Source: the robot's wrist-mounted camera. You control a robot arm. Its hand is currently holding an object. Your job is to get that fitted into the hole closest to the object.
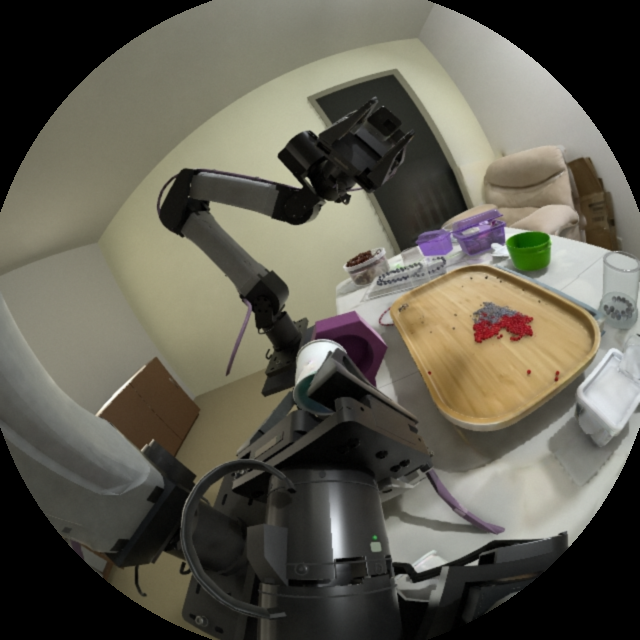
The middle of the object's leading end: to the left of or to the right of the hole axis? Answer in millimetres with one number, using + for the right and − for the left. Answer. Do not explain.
-24.0
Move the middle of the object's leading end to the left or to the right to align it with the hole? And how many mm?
Right, 24.0 mm
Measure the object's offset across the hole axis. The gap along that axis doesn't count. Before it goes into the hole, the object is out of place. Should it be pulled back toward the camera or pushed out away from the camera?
Pushed out
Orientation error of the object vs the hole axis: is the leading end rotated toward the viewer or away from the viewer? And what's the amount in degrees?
Toward, 5 deg
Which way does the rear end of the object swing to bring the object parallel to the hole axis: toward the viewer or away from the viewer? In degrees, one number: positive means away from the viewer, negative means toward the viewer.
-5
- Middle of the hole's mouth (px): (347, 359)
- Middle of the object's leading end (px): (322, 361)
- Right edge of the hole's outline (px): (373, 353)
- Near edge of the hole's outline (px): (343, 335)
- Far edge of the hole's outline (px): (351, 380)
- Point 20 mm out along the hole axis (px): (350, 370)
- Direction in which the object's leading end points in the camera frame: [-0.03, -0.44, 0.90]
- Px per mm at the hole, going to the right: 1.0
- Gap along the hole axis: 3.6 mm
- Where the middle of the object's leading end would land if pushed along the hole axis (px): (321, 359)
